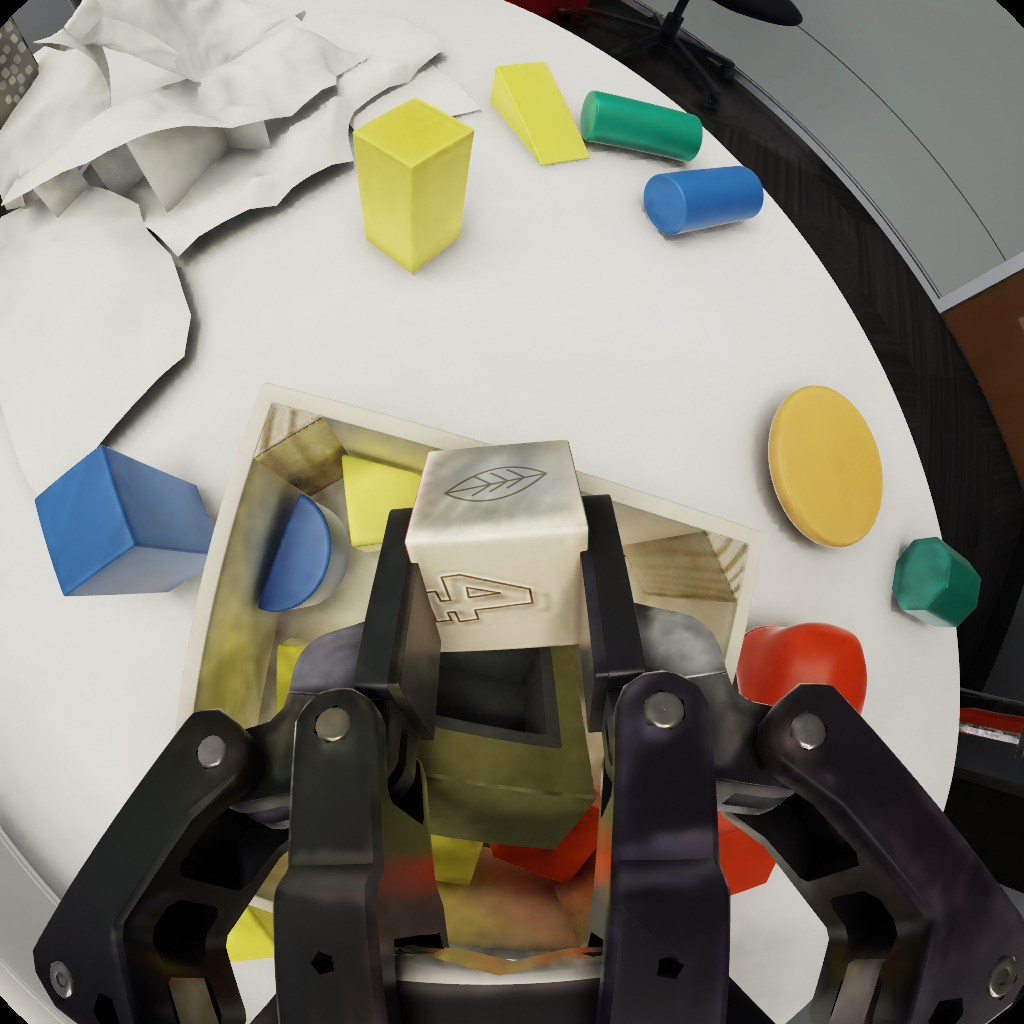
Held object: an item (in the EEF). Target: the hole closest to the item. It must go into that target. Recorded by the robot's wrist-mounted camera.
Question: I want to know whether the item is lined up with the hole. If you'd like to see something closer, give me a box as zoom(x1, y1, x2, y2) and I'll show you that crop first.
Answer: zoom(280, 440, 710, 870)
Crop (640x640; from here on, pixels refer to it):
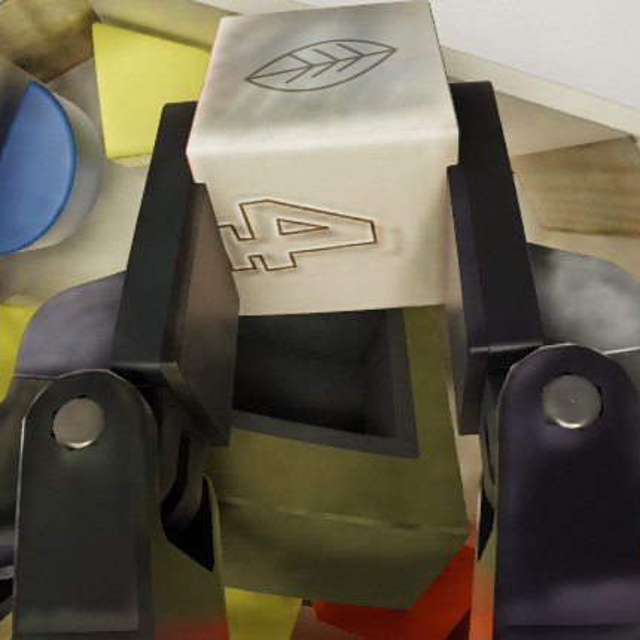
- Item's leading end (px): [342, 234]
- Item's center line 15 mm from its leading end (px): [332, 155]
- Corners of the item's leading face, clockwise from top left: [251, 175], [431, 161], [455, 305], [233, 320]
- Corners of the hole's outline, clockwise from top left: [217, 267], [385, 304], [397, 439], [188, 400]
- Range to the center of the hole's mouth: 12.3 cm
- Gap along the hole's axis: 25.6 mm
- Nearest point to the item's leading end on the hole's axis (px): [341, 228]
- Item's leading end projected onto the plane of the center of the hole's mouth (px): [299, 354]
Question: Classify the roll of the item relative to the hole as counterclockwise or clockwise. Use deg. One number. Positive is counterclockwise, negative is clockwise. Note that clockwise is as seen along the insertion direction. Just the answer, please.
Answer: +1
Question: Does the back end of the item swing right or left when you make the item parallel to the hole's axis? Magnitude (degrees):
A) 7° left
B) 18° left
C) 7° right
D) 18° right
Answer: D
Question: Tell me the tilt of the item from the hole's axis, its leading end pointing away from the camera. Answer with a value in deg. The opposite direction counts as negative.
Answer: +15
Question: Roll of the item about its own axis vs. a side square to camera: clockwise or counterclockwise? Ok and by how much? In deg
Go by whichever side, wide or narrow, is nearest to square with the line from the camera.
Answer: 4° clockwise
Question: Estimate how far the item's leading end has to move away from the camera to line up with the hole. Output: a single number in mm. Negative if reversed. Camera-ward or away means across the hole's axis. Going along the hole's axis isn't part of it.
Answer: +1.5
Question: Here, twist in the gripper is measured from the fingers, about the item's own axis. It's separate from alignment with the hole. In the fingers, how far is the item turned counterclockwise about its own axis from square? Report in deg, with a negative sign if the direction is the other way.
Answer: +1
